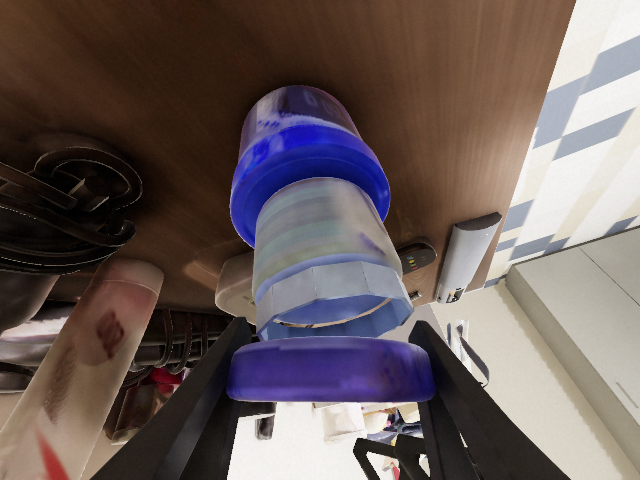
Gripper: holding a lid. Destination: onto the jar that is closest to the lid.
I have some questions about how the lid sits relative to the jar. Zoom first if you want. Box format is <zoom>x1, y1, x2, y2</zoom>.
<zoom>180, 120, 540, 480</zoom>
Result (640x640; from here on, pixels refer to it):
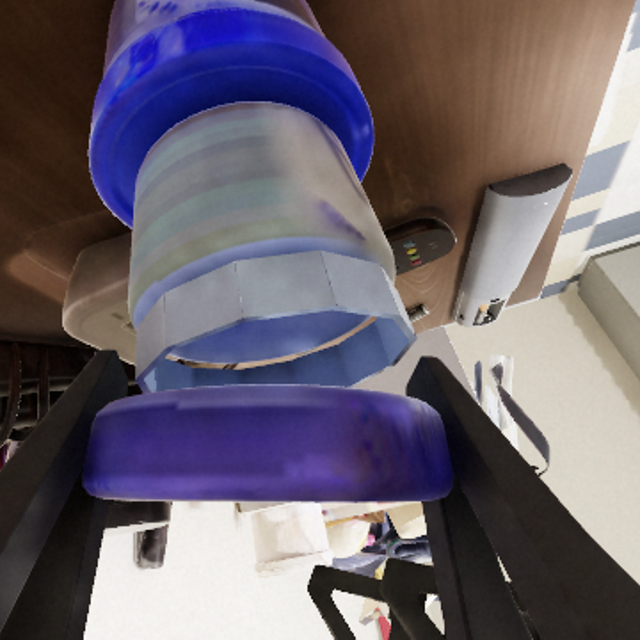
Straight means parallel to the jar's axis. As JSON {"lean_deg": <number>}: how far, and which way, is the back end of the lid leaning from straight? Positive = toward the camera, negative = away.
{"lean_deg": -6.2}
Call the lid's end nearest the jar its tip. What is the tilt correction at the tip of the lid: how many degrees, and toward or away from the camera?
6.2° away from the camera
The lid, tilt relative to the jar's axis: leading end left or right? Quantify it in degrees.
Right, 10.0 deg
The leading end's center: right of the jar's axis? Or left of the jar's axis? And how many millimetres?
Left, 3.2 mm
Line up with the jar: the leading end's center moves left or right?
Right
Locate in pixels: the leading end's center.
[267, 409]
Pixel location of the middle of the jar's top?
[278, 371]
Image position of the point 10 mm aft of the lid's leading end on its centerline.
[268, 472]
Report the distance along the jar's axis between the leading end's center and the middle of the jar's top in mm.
6.4 mm
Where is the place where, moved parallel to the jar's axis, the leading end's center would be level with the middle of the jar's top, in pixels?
[262, 374]
